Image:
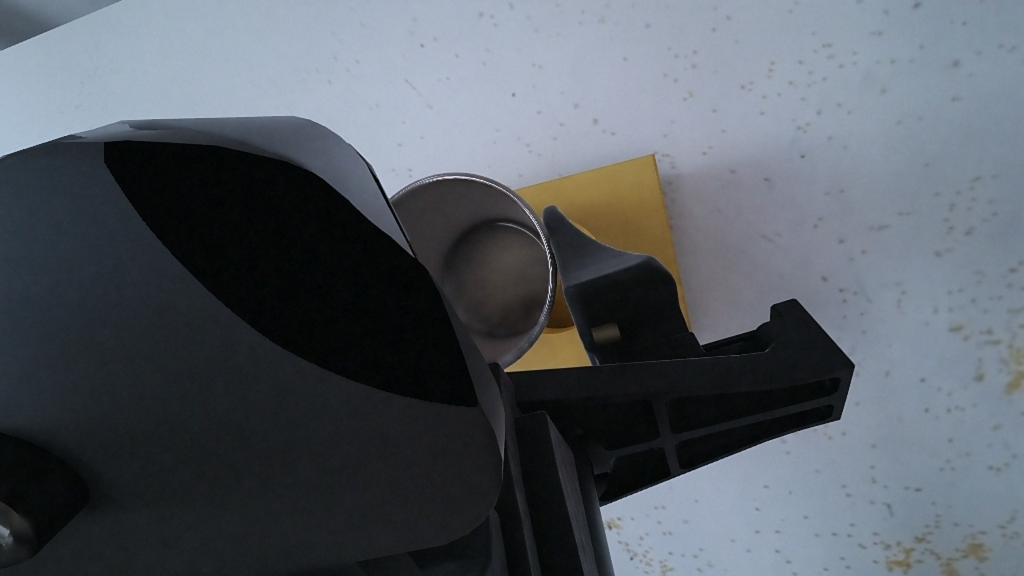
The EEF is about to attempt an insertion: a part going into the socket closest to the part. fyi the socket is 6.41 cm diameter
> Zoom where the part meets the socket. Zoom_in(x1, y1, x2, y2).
zoom_in(360, 30, 680, 350)
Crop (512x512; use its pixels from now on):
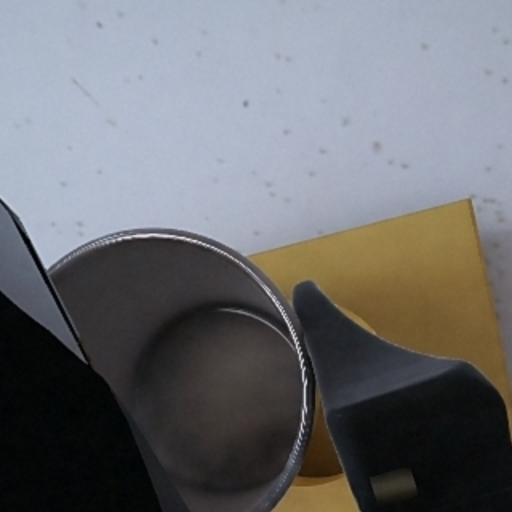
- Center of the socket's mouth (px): (300, 392)
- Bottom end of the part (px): (224, 397)
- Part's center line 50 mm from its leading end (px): (183, 396)
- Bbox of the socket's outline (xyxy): [210, 298, 396, 486]
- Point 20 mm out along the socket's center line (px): (290, 390)
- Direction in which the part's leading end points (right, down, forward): [0.17, -0.02, 0.98]
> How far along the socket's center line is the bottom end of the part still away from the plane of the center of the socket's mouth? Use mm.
Hard to tell when looking along the axis: about 7 to 31 mm. A look from the side would settle it.
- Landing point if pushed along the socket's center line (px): (237, 398)
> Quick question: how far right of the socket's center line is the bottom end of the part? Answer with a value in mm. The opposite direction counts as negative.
-22
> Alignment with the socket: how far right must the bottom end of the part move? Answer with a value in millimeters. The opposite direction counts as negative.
22
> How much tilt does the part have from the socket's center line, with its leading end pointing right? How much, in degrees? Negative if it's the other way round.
-4
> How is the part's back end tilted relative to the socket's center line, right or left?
Right
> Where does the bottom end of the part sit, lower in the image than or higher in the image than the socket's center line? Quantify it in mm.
Lower, 2 mm
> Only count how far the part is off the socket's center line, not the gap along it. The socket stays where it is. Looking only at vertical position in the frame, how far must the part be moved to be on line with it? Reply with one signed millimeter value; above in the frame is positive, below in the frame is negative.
+2 mm
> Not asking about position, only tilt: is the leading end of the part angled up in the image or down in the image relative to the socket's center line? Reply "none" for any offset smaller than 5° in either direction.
none
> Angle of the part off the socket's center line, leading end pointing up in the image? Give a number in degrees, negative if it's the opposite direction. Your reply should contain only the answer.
1
